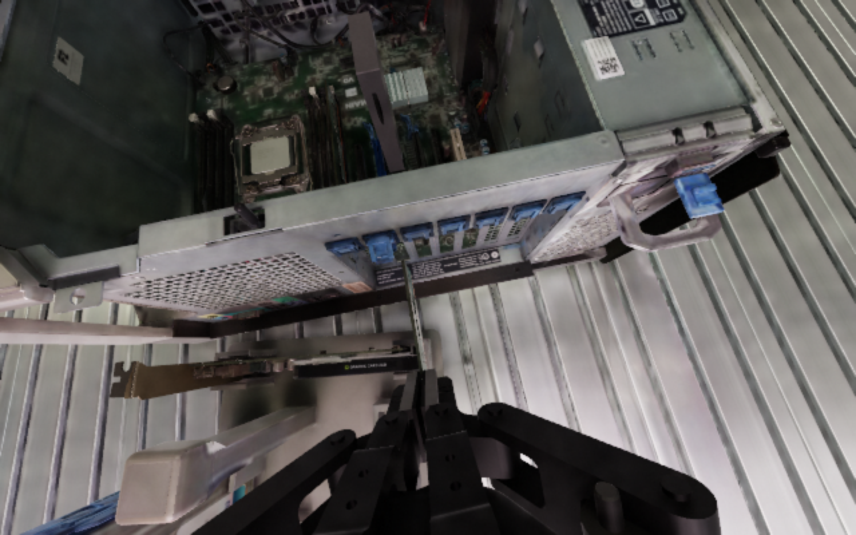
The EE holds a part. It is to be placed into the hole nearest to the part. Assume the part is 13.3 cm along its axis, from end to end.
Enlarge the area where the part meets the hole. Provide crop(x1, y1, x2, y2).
crop(120, 20, 600, 500)
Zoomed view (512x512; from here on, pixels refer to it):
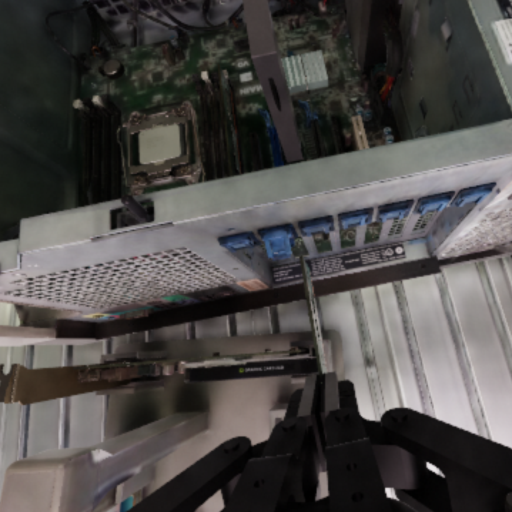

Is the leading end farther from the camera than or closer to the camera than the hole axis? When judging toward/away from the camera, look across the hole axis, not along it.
closer

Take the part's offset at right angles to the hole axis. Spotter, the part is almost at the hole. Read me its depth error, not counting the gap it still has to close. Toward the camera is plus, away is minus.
+19 mm
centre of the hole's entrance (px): (275, 95)
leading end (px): (305, 263)
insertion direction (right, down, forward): [-0.18, -0.95, 0.26]
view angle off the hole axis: 45°
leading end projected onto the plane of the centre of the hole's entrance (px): (272, 72)
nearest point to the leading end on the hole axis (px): (306, 272)
